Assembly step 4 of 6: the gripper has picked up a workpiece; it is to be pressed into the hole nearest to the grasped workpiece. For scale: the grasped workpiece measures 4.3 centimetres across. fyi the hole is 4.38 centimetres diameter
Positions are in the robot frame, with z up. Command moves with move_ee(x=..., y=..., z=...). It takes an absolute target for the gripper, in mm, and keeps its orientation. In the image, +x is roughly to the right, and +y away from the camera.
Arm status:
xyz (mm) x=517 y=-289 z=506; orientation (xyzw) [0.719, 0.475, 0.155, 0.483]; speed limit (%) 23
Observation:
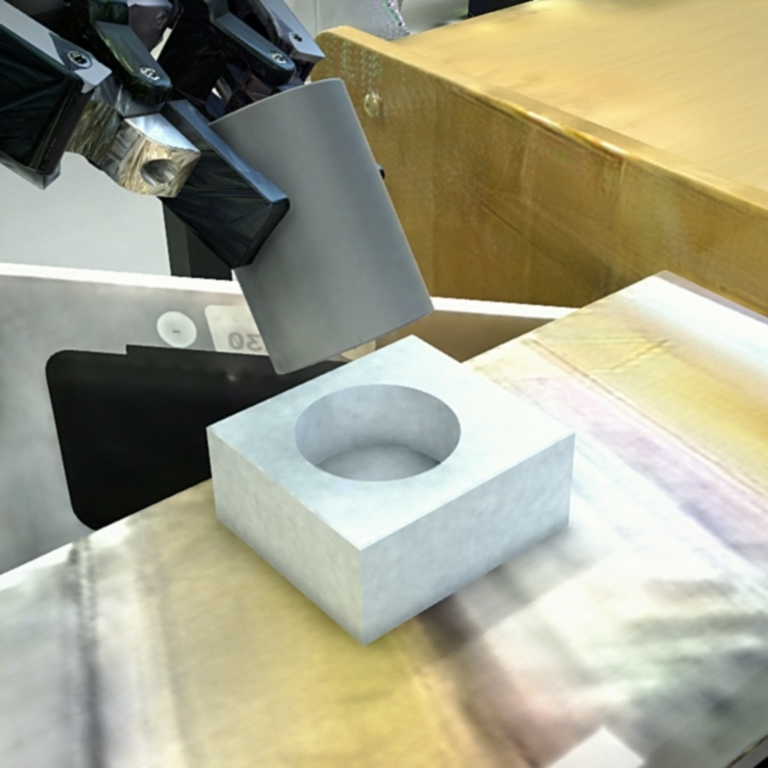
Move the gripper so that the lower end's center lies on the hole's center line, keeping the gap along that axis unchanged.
move_ee(x=522, y=-291, z=506)

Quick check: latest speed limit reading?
23%

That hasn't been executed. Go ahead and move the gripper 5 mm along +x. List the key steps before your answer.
Now at x=517 y=-289 z=506
Move by x=5 y=0 z=0
x: 517 + 5 = 522
y: -289 + 0 = -289
z: 506 + 0 = 506
Answer: move_ee(x=522, y=-289, z=506)
